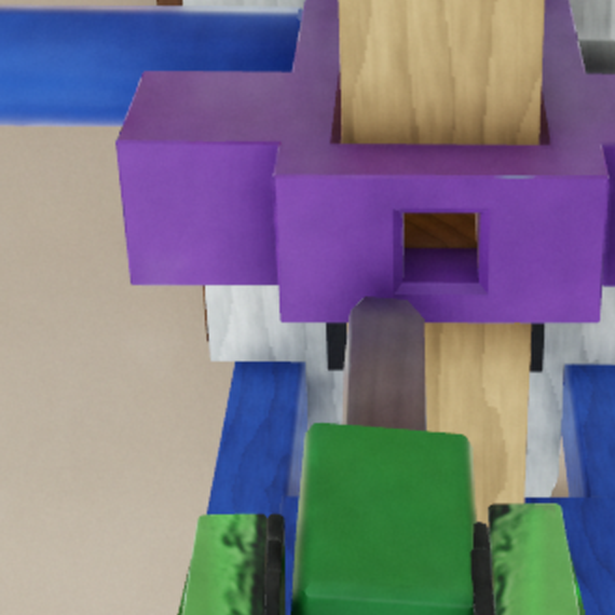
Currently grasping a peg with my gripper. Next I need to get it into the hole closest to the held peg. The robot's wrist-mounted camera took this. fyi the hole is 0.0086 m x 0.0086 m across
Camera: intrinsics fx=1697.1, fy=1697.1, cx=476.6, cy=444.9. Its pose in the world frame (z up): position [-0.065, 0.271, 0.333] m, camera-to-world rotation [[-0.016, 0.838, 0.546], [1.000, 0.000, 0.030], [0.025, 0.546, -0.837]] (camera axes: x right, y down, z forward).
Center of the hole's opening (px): (441, 251)
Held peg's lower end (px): (383, 315)
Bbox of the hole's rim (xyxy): [398, 212, 484, 289]
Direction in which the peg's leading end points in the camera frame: [-0.04, -0.64, 0.77]
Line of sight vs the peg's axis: 35°
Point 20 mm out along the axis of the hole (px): (442, 342)
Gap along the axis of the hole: 1.7 mm
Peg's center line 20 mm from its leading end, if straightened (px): (379, 411)
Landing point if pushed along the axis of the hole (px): (384, 308)

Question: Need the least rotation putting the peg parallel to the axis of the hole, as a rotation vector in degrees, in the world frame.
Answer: [1, -7, 0]

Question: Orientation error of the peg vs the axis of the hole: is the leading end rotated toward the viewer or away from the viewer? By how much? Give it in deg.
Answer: 7° toward

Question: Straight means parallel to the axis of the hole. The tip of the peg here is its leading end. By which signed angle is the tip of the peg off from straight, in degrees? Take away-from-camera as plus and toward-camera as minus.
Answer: -7°

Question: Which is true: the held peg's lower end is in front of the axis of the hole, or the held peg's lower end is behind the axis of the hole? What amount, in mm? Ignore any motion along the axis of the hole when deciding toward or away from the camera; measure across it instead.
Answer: 7.1 mm behind

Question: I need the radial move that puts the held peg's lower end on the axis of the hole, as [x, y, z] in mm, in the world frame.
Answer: [-7.0, 6.3, 0.0]

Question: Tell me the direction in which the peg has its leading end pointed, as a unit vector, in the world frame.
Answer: [-0.12, -0.01, -0.99]

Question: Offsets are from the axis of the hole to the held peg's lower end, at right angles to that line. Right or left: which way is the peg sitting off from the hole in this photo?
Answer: left

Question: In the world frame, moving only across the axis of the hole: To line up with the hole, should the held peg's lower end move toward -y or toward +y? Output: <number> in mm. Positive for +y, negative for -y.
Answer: 6.3

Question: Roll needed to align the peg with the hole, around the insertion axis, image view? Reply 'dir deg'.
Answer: ccw 7

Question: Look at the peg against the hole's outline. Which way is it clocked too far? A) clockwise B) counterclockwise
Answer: A
